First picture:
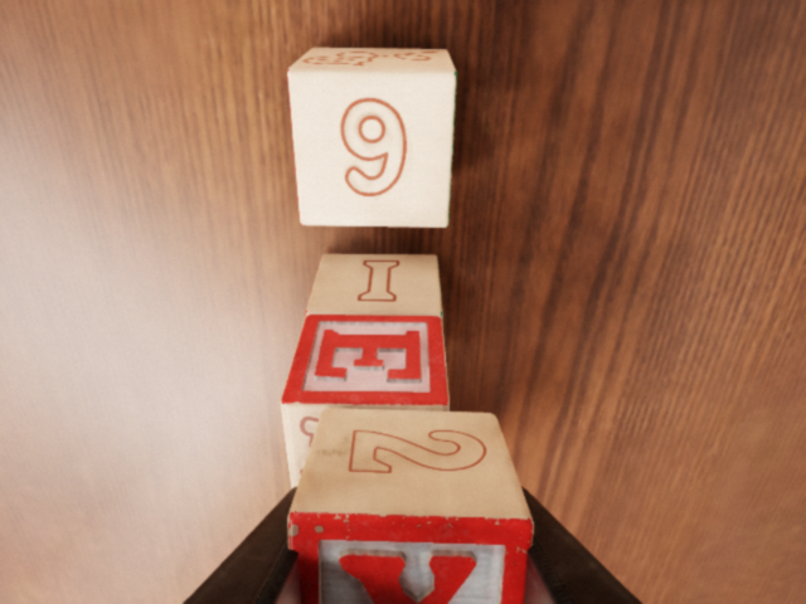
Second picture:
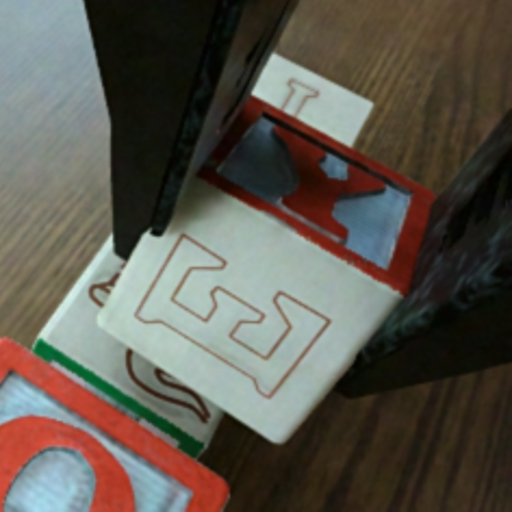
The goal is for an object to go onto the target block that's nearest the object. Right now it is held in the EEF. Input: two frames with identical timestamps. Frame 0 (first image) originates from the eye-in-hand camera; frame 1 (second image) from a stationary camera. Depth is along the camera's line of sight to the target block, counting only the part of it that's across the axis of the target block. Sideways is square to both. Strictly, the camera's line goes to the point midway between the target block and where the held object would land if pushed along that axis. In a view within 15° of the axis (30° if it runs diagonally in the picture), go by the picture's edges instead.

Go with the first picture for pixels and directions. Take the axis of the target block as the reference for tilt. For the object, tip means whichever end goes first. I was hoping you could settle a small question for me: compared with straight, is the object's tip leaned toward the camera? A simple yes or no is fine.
No

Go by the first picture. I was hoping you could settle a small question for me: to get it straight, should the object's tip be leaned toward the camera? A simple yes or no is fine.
Yes

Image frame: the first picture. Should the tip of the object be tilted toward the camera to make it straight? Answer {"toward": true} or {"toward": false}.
{"toward": true}

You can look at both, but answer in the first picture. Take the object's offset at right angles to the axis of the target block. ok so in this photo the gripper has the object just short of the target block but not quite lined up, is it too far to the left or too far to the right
too far to the right
